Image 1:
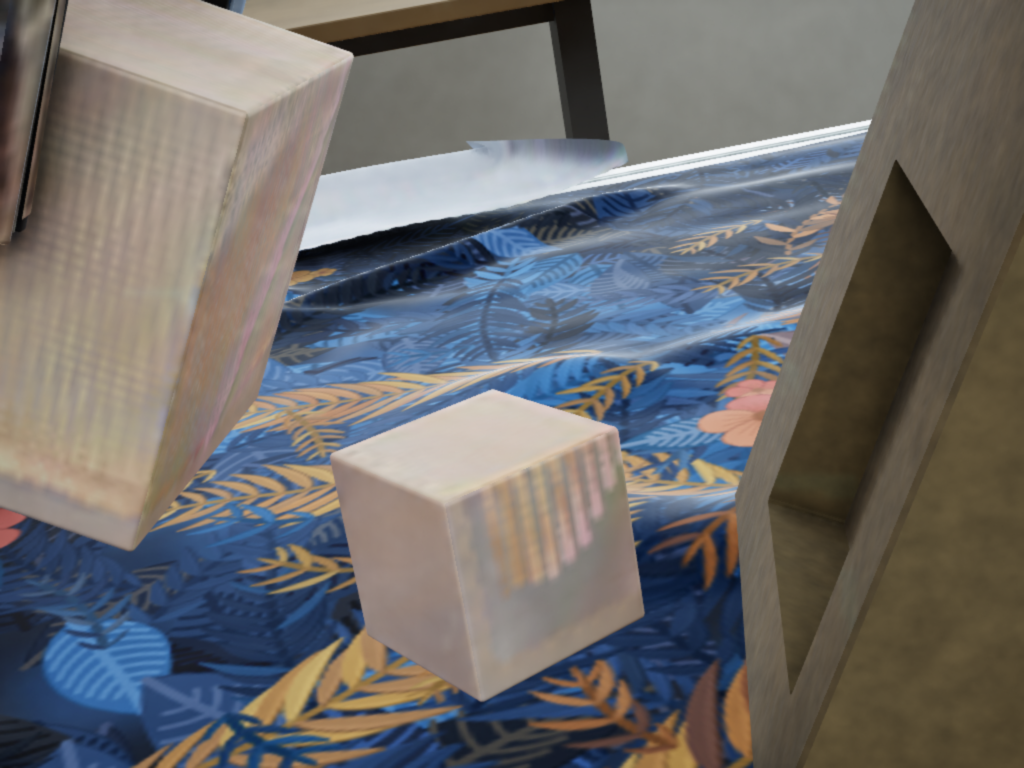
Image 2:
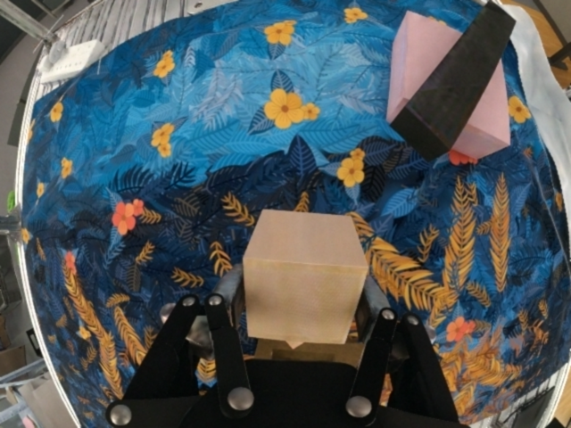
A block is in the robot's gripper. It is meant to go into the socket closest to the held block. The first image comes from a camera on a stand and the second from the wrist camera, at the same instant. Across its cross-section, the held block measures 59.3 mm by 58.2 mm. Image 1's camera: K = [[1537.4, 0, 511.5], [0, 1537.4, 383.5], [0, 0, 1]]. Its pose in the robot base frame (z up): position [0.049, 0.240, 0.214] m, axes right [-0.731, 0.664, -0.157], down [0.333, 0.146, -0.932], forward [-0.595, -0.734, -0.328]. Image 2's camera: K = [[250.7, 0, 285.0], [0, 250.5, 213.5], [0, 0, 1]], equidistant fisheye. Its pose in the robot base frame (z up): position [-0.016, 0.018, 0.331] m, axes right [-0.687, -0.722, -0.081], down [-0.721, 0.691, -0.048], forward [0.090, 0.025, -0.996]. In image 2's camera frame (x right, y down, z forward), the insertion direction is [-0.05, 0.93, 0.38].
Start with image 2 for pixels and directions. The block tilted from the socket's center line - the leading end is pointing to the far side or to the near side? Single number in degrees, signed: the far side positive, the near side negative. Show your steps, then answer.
Leading end at (298, 308)
50 mm back along its center line: (305, 248)
If it were straight, that would be at (304, 246)
The difference has a component of 1.7 px to the near side
At about 0.85 px/mm, that's 1.7 / 0.85 = 2.0 mm
Its back end leans asin(2.0 / 50) = 2° that way, so its leading end points to the far side
So: +2
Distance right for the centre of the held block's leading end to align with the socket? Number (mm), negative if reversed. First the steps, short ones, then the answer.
Leading end at (298, 308), socket at (301, 376)
Gap along the axis ≈ 84.2 mm
Pushed straight in, it lands at (291, 372)
Its miss has a component of 11.2 px left
Scale that way ≈ 1.11 px/mm
Offset = 11.2 / 1.11 = 10.1 mm
So: +10.1
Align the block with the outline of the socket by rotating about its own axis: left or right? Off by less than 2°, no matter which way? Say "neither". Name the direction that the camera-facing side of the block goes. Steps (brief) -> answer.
Across its leading end, its midline runs from (255, 304) to (340, 311)
Matched to the socket, that would run from (256, 303) to (341, 312)
So it's rolled about 1° right
So: neither
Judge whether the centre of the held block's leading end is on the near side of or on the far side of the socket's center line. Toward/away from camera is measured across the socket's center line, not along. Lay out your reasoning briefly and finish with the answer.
Image 2: leading end at (298, 308), socket at (301, 376)
Image 1: leading end at (253, 282), socket at (847, 405)
Let g be the gap along the axis, d the offset away from image 2's camera, and s the offset to the right in image 2
s ≈ -10.1 mm
In image 2 it looks 46.3 mm out along the axis: 0.52 g + 0.85 d + 0.03 s = 46.3
In image 1 it looks 80.8 mm out along the axis: 0.98 g + 0.07 d + 0.19 s = 80.8
Solving: g = 84.2 mm, d = 3.3 mm
So: far side
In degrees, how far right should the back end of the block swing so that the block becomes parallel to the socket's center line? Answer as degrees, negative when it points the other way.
-1
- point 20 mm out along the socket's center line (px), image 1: (711, 365)
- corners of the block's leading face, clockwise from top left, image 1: (248, 113), (355, 52), (257, 400), (132, 555)
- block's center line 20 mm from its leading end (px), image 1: (115, 234)
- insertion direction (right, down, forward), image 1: [0.96, 0.29, -0.01]
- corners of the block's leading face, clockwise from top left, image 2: (262, 278), (337, 284), (344, 344), (247, 336)
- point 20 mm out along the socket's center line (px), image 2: (303, 365)
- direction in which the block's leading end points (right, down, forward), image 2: [-0.05, 0.91, 0.41]
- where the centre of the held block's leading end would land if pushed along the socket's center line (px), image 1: (844, 458)
